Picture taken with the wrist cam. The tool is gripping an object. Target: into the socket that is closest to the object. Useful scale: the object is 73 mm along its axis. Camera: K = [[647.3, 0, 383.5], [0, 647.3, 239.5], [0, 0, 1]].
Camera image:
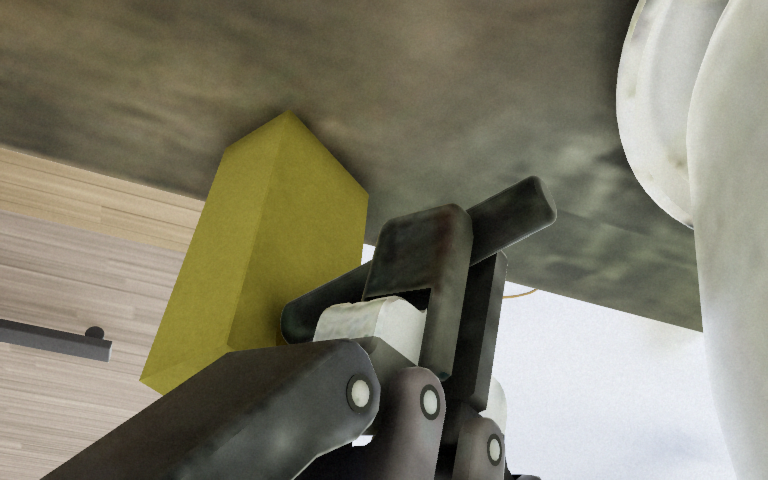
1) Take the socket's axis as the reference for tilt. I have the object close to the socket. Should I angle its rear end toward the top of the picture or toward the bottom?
Bottom
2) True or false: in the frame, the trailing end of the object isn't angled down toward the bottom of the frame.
True
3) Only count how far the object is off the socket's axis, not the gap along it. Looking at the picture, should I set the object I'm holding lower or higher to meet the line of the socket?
lower
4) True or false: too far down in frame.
False
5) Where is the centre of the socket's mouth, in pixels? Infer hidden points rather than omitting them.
(293, 343)
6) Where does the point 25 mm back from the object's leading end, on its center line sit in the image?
(367, 288)
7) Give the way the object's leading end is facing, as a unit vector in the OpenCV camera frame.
[-0.79, 0.43, 0.43]
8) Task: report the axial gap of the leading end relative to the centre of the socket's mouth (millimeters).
1.1
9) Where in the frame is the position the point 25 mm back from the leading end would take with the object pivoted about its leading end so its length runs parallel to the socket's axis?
(370, 294)
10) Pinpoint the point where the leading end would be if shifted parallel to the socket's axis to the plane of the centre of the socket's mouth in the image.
(287, 328)
